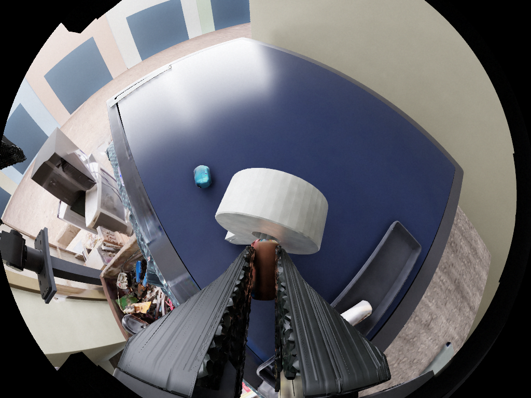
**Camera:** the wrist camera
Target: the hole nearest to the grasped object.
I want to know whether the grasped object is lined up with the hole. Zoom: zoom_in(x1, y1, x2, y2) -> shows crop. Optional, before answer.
zoom_in(190, 190, 300, 300)
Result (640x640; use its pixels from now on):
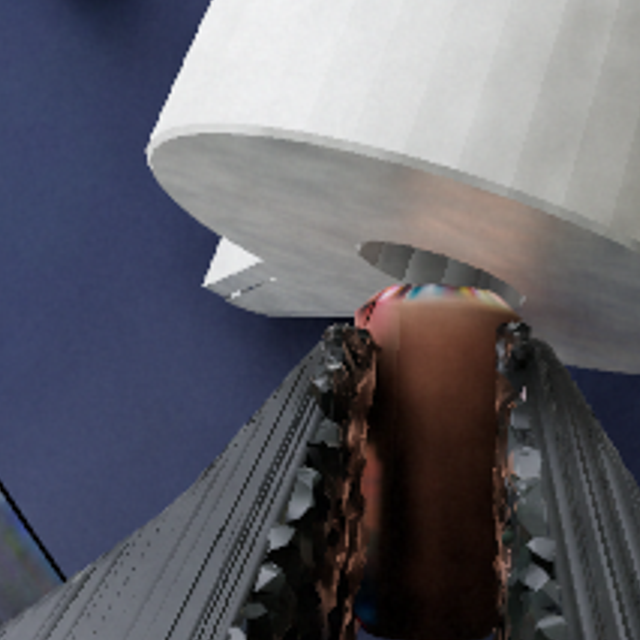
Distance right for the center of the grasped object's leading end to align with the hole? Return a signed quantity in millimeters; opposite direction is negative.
-1
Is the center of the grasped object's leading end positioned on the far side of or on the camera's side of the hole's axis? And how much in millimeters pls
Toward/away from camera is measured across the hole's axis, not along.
camera's side, 2 mm
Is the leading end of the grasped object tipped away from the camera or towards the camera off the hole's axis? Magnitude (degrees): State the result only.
towards, 3°
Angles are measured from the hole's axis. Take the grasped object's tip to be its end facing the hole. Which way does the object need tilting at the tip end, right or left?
Right
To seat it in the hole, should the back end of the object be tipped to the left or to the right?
left
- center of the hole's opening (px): (439, 276)
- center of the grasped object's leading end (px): (439, 293)
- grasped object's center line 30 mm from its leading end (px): (425, 604)
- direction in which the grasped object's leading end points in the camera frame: [0.04, -0.93, 0.37]
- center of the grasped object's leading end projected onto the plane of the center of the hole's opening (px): (446, 274)
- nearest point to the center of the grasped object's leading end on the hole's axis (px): (433, 295)
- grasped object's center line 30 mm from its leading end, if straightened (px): (339, 589)
